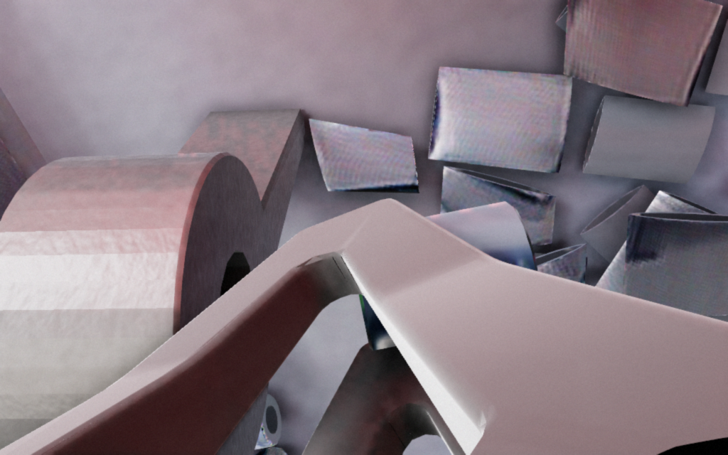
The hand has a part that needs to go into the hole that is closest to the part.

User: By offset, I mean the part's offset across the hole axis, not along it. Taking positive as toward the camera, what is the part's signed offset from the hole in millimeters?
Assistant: +7.7 mm

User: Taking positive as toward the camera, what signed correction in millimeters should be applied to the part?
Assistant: -7.7 mm

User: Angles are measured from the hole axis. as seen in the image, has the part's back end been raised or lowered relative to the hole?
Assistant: it's been raised.

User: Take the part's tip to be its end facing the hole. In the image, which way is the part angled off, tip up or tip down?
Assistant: Tip down

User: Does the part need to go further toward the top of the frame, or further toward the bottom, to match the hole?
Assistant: Further toward the bottom

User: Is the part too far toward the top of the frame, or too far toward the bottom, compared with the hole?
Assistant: Too far toward the top

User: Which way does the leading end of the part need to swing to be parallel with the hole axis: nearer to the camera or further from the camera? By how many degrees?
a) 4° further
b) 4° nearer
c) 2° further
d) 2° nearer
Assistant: a

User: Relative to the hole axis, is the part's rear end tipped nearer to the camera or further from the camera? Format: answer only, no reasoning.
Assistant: Further

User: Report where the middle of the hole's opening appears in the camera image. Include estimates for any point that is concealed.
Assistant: (238, 316)

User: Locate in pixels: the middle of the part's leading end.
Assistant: (358, 291)

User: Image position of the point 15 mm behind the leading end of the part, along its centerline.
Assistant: (468, 269)

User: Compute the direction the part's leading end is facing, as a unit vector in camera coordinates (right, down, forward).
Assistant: [-0.98, 0.20, -0.03]

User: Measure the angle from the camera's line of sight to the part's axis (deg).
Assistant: 90

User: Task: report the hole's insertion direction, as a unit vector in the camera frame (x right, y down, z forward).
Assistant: [-1.00, 0.02, 0.07]

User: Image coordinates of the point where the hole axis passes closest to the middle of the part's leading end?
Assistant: (362, 315)

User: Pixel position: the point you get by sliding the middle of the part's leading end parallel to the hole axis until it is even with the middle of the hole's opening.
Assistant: (223, 293)

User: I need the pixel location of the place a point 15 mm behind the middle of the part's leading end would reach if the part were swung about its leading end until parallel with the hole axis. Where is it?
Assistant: (471, 289)

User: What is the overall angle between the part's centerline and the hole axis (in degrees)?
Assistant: 12
